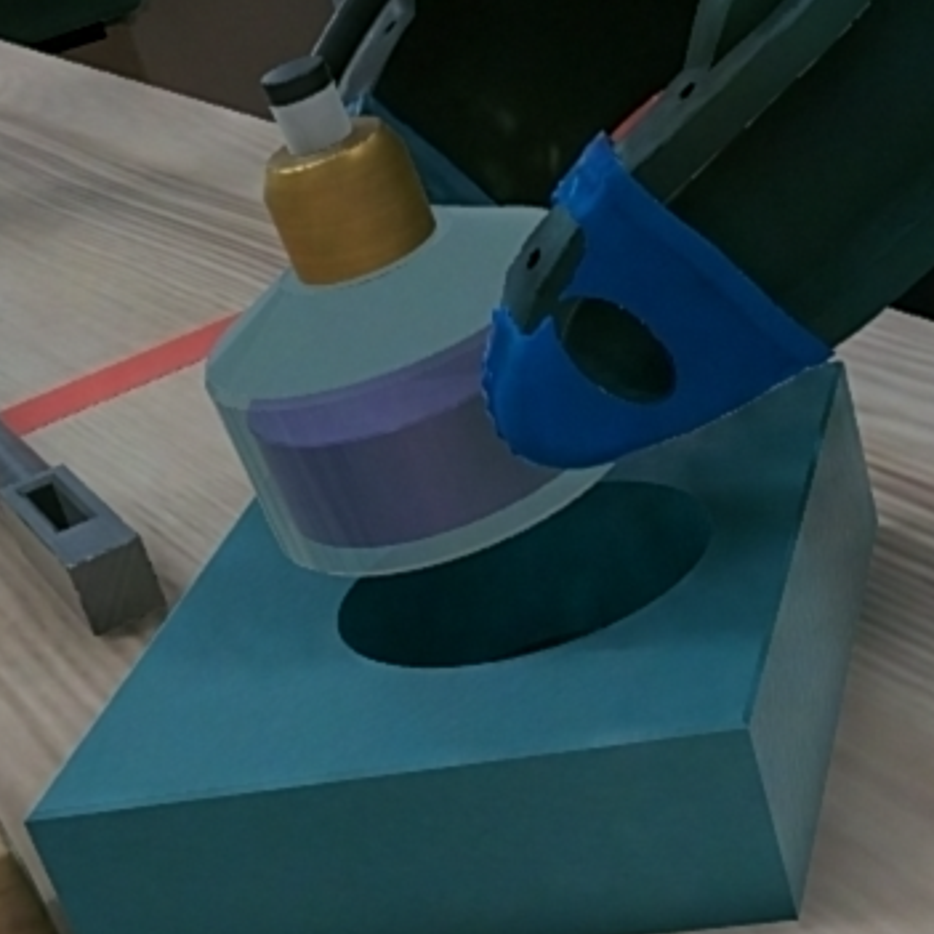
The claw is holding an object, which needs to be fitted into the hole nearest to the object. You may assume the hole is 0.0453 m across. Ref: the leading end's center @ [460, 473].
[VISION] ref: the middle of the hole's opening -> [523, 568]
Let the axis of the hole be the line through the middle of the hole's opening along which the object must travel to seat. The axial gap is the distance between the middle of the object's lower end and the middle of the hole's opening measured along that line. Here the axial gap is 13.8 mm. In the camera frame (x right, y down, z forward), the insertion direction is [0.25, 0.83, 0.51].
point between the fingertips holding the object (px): [386, 440]
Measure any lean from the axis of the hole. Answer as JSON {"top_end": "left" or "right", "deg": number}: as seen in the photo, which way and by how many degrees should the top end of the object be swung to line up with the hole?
{"top_end": "right", "deg": 5}
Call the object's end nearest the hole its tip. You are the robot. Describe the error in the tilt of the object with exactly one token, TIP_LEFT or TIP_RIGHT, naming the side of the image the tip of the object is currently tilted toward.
TIP_RIGHT
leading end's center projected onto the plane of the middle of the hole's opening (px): [493, 580]
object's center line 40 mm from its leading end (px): [321, 141]
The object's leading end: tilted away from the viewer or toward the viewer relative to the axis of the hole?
away
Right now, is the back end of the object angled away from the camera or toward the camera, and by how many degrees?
Toward the camera, 2 degrees
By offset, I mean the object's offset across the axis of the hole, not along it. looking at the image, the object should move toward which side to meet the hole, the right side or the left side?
the right side
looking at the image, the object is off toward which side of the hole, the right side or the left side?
the left side
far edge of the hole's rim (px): [500, 499]
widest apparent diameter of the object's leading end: 387 px
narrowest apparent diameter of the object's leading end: 152 px
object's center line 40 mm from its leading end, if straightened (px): [351, 127]
